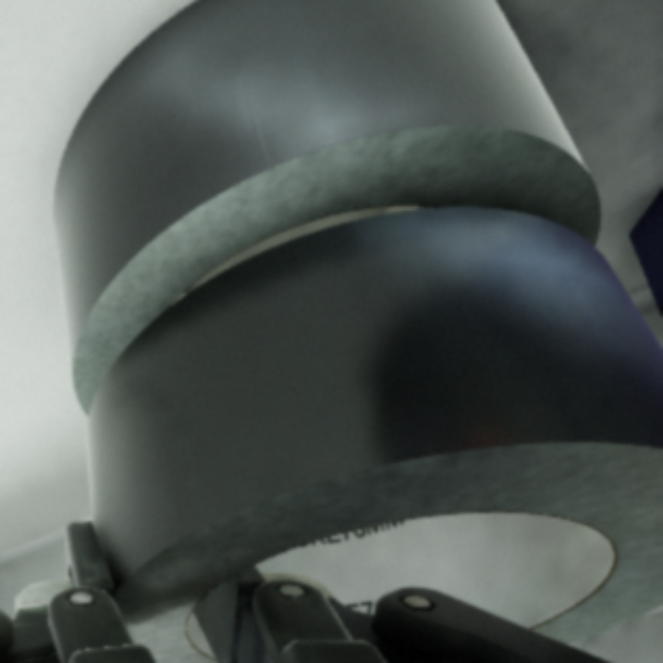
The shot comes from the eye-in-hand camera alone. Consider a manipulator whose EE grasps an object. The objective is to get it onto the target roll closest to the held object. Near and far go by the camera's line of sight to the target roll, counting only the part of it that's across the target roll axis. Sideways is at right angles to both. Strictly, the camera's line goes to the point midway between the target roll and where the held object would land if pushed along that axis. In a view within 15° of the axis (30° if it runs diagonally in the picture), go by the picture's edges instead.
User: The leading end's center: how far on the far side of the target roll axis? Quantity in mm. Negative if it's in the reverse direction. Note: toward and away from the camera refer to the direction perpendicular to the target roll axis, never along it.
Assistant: 13.4
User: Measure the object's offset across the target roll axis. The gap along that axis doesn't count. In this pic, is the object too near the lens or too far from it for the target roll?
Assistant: Too far
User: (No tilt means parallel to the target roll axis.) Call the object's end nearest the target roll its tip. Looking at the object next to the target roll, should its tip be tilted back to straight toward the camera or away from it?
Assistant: Its tip should be tilted back toward the camera.
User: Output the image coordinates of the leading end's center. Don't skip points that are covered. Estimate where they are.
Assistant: (323, 416)
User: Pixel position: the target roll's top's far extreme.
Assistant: (335, 443)
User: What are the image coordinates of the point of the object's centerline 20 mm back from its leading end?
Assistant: (343, 485)
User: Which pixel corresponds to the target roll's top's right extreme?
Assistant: (600, 239)
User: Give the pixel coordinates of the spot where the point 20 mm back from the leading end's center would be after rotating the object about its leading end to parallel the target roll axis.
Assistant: (344, 490)
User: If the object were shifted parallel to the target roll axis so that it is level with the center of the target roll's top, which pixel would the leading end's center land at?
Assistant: (311, 374)
